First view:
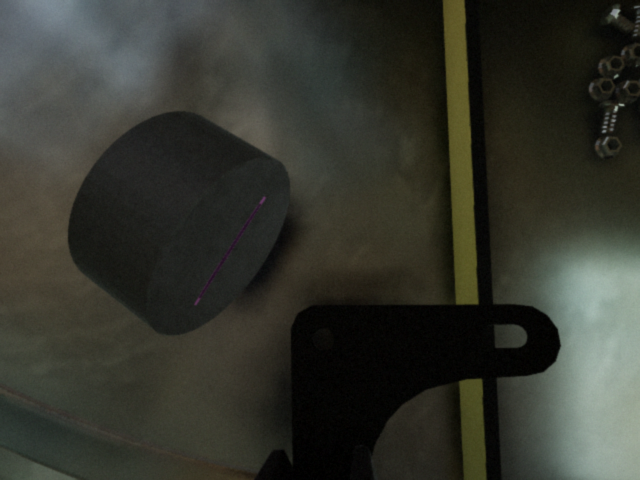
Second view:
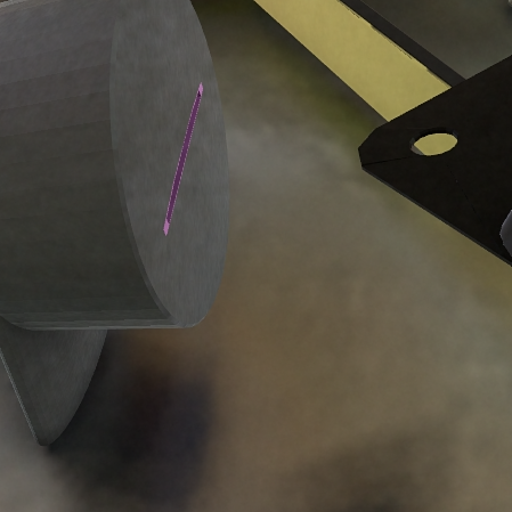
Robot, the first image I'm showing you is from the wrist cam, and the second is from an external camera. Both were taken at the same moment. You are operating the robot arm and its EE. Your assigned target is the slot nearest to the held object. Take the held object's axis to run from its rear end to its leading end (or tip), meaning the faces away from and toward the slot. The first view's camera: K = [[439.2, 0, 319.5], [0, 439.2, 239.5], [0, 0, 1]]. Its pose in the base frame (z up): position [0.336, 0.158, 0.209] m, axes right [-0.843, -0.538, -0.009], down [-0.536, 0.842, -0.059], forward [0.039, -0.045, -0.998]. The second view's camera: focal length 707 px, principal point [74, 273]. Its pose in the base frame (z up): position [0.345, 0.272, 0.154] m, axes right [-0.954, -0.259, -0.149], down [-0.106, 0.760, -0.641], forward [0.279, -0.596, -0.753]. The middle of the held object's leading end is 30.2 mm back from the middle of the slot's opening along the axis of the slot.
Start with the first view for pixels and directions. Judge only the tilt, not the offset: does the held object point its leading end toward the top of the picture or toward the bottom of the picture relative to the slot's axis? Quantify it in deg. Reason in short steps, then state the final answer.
Leading end at [298, 313]
50 mm back along its center line: [423, 442]
If it were straight, that would be at [443, 412]
The difference has a component of 34.5 px toward the bottom of the picture
At about 3.76 px/mm, that's 34.5 / 3.76 = 9.2 mm
Its rear end leans asin(9.2 / 50) = 11° that way, so its leading end points toward the top of the picture
=> 11° up
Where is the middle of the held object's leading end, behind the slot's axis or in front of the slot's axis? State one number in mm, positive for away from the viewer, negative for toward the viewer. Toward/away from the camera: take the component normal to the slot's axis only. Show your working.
The first view: leading end at [298, 313], slot at [229, 250]
The second view: leading end at [357, 149], slot at [184, 150]
Let g be the gap along the axis, d the offset away from the first view's camera, and s the offset downward in the first view
s ≈ 4.2 mm
In the first view it looks 28.0 mm out along the axis: 0.91 g + 0.42 d - 0.01 s = 28.0
In the second view it looks 3.5 mm across the axis (down is positive): 0.85 d + 0.53 s = 3.5
Solving: g = 30.1 mm, d = 1.5 mm
=> 1.5
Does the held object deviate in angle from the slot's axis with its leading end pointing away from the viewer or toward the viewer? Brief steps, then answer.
If it were straight, the held object would be seen about 77° from end-on
It's seen about 73° from end-on
Its rear end leans 77 - 73 = 4° toward the viewer, so its leading end points away from the viewer
=> Away
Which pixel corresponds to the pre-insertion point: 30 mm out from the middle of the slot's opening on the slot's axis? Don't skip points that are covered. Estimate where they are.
[304, 300]
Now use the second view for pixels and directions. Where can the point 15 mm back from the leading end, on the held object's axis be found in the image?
[459, 141]
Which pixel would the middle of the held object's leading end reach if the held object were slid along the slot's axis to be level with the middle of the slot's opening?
[182, 170]
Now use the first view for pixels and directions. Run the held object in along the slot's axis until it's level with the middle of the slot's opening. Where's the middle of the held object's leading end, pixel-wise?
[223, 262]
